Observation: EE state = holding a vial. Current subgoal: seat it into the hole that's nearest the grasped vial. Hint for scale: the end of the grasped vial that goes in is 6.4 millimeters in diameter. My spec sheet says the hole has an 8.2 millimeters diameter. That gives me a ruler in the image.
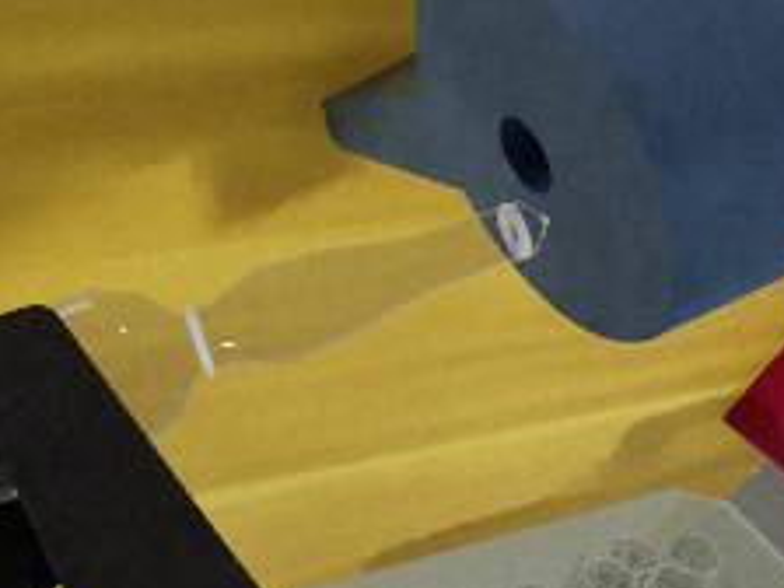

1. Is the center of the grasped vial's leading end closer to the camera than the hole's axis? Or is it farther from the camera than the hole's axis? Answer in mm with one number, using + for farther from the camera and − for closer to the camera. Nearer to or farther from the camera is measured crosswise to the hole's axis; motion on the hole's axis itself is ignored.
-6.6

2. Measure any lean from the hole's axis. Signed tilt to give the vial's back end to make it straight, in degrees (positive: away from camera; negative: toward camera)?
-3°
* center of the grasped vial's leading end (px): (549, 219)
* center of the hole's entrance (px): (524, 155)
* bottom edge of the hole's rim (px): (546, 194)
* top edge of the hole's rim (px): (503, 117)
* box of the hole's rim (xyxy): [499, 116, 551, 194]
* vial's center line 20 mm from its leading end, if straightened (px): (338, 321)
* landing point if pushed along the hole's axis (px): (586, 201)
